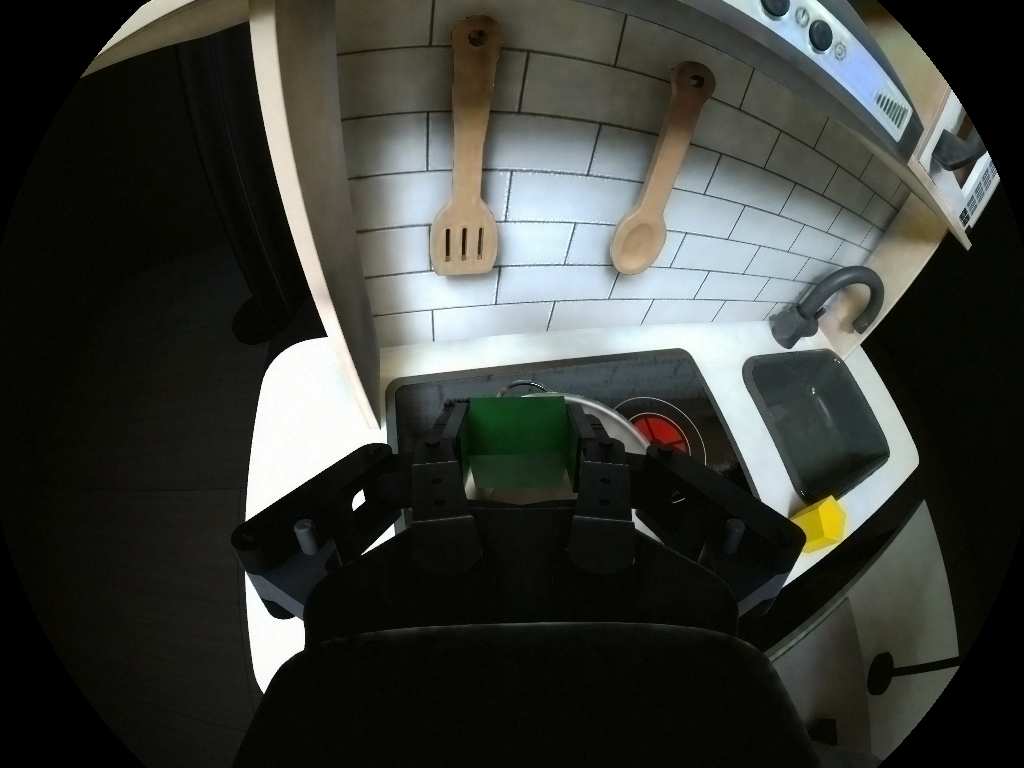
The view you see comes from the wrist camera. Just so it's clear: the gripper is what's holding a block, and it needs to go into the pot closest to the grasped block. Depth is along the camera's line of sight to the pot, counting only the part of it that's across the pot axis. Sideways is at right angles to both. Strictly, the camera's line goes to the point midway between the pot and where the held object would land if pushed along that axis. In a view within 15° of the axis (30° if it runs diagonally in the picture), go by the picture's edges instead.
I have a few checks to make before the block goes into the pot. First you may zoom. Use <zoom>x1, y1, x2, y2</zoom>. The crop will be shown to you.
<zoom>300, 308, 760, 768</zoom>
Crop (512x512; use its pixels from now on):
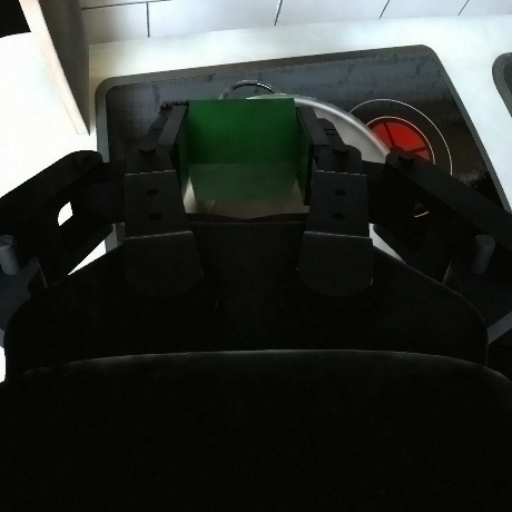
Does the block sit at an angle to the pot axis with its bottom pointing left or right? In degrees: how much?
Right, 6 degrees
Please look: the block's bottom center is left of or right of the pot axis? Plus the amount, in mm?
Left, 28.3 mm
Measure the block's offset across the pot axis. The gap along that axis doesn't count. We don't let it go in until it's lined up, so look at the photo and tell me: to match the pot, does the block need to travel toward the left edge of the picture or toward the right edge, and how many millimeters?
Toward the right edge, 28.3 mm
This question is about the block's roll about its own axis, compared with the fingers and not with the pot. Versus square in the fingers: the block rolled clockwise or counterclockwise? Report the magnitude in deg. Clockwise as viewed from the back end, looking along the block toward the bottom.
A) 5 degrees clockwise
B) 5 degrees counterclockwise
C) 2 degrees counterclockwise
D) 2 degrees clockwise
C
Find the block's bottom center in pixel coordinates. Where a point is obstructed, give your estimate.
(241, 171)
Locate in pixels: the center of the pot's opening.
(296, 203)
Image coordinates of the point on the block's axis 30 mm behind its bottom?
(242, 137)
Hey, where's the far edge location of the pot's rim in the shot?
(339, 112)
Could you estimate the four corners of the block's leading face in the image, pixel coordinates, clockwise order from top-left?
(196, 145), (284, 143), (289, 198), (195, 200)
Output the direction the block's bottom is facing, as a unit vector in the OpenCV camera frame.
[0.00, 0.60, 0.80]
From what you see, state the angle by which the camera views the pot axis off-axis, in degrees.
23 degrees
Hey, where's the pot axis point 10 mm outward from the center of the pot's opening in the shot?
(301, 196)
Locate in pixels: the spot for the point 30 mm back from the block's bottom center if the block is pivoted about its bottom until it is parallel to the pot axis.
(251, 140)
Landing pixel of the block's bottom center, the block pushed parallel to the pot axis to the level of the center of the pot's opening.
(237, 184)
